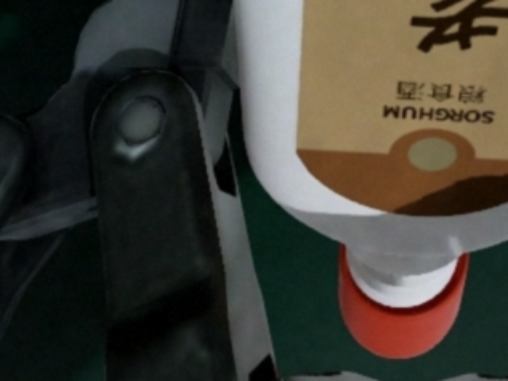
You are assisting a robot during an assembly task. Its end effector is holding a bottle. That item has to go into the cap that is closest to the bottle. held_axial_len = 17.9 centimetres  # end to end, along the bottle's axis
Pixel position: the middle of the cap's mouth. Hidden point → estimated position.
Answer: (405, 248)
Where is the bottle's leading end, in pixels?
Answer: (402, 250)
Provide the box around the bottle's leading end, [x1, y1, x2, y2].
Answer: [347, 198, 456, 310]
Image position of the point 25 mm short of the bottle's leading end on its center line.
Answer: (410, 183)
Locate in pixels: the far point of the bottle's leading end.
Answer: (408, 198)
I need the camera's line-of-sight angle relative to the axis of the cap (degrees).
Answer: 29.8
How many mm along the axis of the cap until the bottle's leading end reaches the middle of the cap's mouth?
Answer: 3.2 mm
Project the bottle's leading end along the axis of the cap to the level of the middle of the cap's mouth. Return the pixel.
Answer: (401, 259)
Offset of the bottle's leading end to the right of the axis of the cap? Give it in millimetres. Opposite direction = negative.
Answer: -0.5
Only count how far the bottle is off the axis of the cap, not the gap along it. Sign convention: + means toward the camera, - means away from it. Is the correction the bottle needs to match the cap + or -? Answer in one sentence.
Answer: The correction is -.
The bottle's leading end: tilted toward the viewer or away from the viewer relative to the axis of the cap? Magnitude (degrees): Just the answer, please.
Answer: 1.7° away
